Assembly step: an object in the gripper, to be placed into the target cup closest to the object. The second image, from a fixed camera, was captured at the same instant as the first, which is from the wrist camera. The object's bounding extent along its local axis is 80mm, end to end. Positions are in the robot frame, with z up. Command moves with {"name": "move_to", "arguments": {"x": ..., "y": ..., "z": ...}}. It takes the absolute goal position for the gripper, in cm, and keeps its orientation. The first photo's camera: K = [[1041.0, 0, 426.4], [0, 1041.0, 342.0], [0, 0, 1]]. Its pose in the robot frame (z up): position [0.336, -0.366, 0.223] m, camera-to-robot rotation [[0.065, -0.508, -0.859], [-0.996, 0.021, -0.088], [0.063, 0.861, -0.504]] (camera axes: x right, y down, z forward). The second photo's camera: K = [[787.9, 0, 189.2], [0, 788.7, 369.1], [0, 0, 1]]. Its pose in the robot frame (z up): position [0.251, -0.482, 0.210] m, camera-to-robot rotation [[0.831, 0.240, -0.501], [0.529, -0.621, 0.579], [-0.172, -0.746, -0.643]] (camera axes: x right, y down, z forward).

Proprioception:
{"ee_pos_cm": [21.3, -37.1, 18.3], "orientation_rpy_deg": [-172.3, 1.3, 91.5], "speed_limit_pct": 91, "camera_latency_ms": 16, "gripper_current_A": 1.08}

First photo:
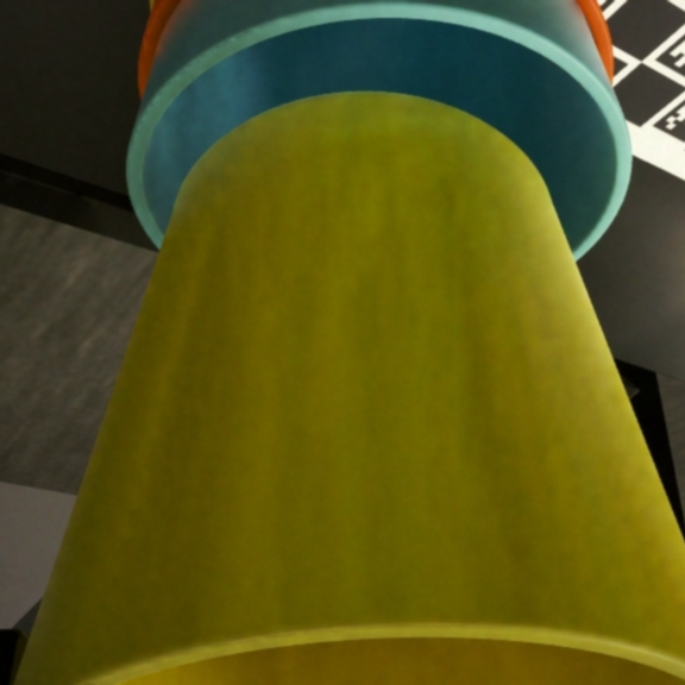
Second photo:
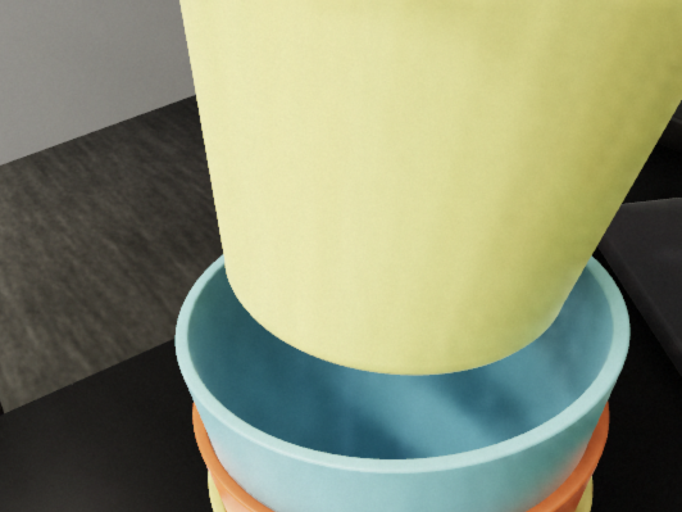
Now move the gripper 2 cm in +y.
{"name": "move_to", "arguments": {"x": 21.3, "y": -35.1, "z": 18.3}}
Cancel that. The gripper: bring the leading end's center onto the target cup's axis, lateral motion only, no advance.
{"name": "move_to", "arguments": {"x": 21.4, "y": -37.4, "z": 18.3}}
